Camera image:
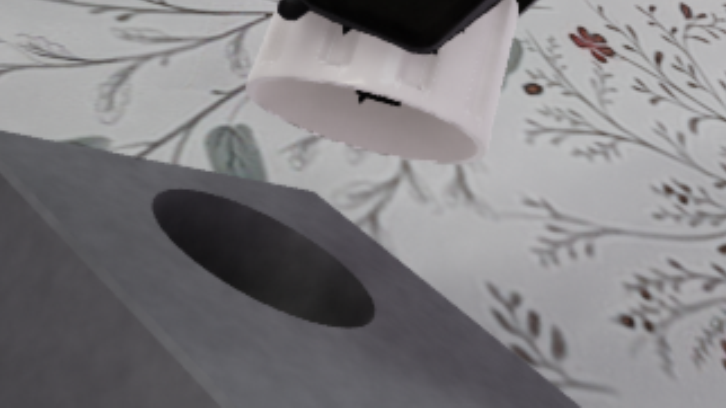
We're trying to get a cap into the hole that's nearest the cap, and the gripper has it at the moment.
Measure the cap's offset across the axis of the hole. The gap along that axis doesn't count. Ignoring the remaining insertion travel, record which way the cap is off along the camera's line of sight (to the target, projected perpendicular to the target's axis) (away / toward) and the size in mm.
Toward, 4.0 mm
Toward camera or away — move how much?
4.0 mm away from the camera.
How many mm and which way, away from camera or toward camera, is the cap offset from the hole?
4.0 mm toward the camera.
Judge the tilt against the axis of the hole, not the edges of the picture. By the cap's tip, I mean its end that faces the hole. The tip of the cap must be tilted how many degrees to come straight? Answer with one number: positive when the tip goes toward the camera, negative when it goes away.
-23°
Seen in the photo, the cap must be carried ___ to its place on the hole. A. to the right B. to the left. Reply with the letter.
B
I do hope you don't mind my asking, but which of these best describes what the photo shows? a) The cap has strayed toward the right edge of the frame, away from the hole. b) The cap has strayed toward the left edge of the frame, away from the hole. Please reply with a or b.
a
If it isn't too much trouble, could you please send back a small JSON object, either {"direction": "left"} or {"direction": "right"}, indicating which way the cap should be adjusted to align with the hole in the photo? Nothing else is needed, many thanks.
{"direction": "left"}
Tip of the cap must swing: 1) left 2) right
1
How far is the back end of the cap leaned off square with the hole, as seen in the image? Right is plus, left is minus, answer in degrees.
-14°
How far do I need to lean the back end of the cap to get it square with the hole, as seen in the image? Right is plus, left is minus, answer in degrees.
14°
